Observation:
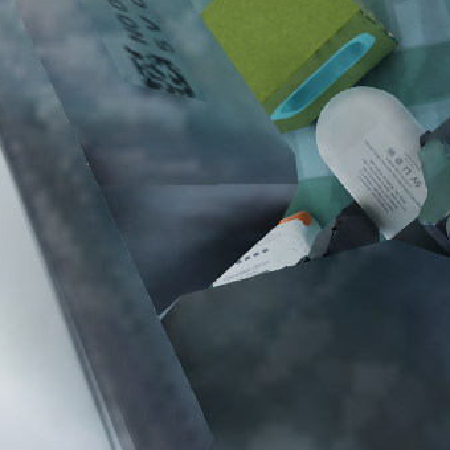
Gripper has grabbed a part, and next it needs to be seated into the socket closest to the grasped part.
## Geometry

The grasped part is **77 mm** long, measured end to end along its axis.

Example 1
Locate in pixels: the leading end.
(336, 99)
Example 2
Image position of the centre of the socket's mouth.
(324, 78)
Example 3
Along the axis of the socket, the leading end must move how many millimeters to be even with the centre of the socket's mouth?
10.0 mm
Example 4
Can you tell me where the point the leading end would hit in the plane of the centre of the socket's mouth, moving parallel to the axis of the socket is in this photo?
(320, 80)
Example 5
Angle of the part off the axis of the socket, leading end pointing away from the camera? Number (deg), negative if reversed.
5
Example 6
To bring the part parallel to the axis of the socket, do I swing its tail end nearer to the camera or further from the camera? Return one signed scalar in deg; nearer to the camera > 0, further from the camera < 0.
-5
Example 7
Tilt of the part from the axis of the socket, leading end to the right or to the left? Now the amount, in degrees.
0 degrees
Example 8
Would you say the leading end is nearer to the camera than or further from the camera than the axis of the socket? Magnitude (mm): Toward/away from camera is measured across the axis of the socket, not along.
Can't tell exactly from this view: probably between 5.0 mm nearer and 7.0 mm further. A closer look or another angle would help.
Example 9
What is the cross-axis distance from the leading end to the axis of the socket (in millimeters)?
2.4 mm
